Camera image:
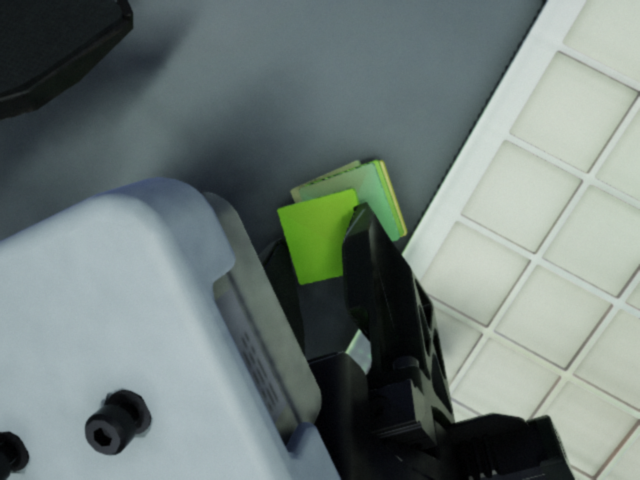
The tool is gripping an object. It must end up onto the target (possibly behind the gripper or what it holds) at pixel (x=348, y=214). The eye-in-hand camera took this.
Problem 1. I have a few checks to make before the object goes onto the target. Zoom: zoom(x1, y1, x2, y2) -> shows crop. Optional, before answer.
zoom(240, 80, 510, 350)
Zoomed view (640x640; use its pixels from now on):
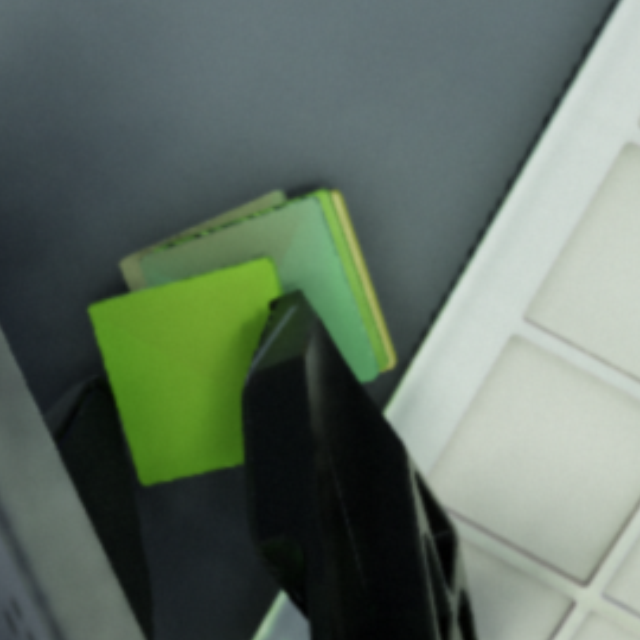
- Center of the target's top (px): [257, 318]
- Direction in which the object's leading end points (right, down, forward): [0.23, -0.21, 0.95]
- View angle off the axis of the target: 14°
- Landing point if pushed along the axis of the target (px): [212, 365]
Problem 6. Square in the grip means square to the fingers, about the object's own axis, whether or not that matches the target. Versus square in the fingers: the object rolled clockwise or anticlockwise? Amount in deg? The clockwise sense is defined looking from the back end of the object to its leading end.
6° clockwise
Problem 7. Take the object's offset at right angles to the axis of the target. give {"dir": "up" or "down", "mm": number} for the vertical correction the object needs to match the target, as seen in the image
{"dir": "up", "mm": 7}
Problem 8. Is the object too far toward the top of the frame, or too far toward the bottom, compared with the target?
Too far toward the bottom
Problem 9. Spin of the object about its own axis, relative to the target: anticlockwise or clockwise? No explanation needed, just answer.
Clockwise
